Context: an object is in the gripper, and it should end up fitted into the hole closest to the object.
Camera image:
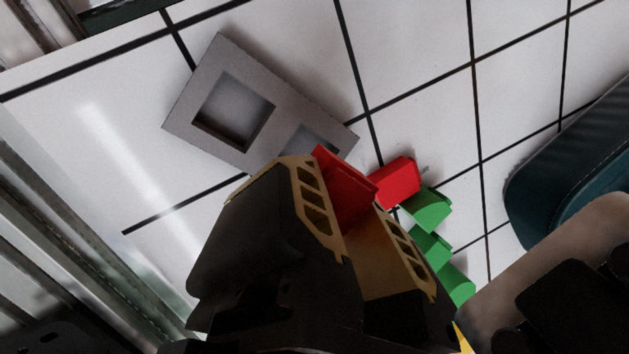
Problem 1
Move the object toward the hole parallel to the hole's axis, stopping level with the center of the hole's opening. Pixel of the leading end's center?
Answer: [295, 150]

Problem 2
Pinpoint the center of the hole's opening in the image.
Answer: [306, 158]

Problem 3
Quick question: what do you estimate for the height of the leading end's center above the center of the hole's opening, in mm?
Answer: 54.4 mm

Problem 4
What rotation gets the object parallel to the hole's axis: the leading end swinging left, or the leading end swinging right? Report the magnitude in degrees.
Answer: Left, 1 degree

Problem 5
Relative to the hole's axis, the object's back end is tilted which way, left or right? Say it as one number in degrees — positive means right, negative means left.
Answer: -1

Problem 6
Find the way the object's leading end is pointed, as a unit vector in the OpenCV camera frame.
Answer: [-0.30, -0.41, 0.86]

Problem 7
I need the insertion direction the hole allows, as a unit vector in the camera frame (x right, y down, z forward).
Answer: [-0.31, -0.39, 0.87]

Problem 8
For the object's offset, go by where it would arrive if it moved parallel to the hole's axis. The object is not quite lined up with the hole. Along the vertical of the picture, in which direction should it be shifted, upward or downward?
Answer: Downward

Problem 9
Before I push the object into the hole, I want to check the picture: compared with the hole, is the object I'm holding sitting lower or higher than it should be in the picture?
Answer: higher

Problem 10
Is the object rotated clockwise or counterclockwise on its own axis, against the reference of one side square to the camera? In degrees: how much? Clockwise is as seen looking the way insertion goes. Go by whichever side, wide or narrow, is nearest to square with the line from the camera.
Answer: Counterclockwise, 19 degrees

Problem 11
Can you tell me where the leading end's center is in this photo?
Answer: [323, 183]
